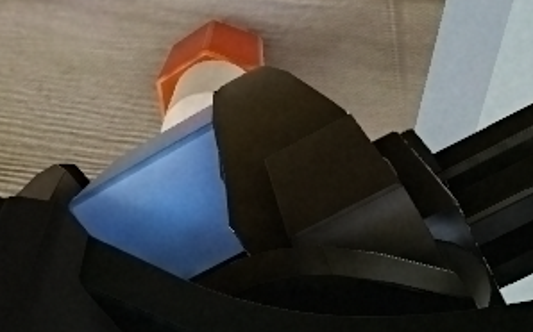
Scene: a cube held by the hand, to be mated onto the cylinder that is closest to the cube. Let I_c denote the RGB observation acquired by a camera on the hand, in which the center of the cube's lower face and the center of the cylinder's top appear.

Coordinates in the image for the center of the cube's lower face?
(202, 182)
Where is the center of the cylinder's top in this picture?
(209, 138)
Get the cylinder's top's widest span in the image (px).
99 px
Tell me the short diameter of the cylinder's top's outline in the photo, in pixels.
88 px
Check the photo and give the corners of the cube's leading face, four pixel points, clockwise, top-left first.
(113, 159), (228, 93), (295, 206), (177, 269)
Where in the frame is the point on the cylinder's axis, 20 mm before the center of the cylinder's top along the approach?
(203, 175)
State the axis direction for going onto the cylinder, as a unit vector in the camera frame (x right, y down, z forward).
[0.08, -0.31, 0.95]
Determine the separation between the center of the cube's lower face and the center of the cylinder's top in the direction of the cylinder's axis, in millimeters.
37 mm
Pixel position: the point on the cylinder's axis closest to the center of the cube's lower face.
(197, 216)
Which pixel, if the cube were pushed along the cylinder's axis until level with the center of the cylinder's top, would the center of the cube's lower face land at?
(214, 111)
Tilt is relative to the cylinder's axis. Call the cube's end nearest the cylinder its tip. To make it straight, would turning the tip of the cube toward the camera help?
Yes
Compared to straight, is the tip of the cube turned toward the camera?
No
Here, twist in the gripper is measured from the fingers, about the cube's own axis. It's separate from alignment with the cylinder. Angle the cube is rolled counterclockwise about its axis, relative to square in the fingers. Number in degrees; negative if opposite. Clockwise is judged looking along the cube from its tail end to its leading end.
0.6
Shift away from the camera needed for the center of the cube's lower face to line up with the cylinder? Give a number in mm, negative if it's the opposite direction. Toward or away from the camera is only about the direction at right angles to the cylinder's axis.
9
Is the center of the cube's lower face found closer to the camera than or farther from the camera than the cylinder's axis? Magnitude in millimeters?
closer, 9 mm
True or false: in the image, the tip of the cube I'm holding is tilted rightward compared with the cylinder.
True
